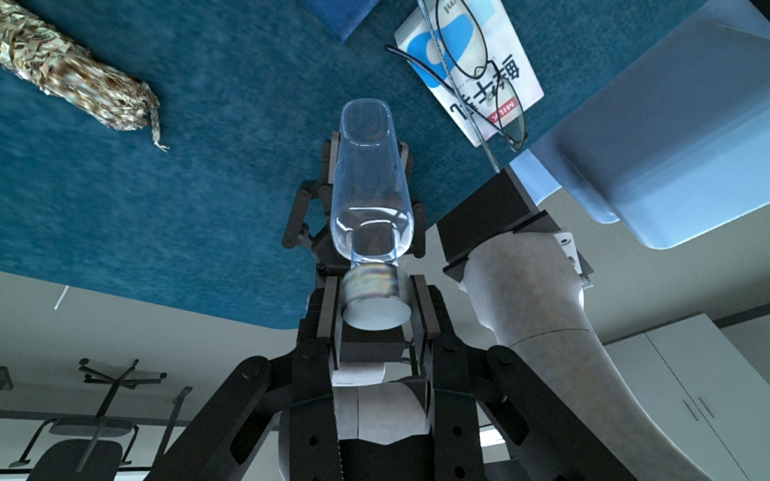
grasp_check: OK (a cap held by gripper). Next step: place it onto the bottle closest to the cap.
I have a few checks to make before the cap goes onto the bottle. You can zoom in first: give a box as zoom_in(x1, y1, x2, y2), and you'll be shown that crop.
zoom_in(320, 210, 440, 330)
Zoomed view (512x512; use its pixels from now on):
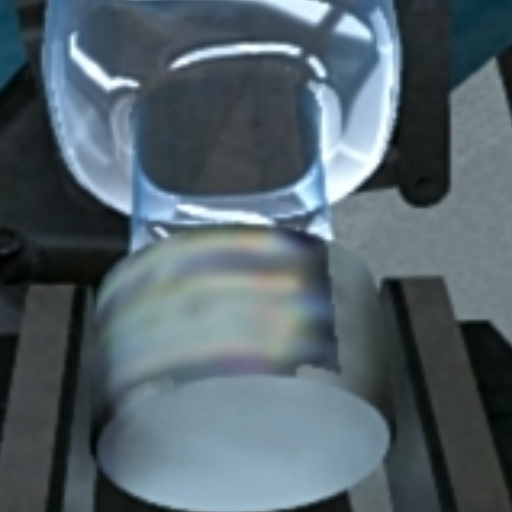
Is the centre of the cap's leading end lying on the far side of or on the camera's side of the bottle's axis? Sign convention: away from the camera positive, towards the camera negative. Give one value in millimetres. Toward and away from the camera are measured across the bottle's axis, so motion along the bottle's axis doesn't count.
-2.9
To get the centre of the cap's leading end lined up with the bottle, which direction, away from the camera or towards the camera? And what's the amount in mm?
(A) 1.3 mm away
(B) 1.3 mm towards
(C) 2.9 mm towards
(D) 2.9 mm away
D
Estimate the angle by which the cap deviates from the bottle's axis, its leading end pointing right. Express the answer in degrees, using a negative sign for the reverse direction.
0
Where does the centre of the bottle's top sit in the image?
x=233, y=267
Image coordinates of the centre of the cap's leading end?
x=237, y=309
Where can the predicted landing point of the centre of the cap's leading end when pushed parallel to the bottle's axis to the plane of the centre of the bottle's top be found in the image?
x=234, y=253
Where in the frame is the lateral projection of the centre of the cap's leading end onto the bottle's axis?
x=236, y=323
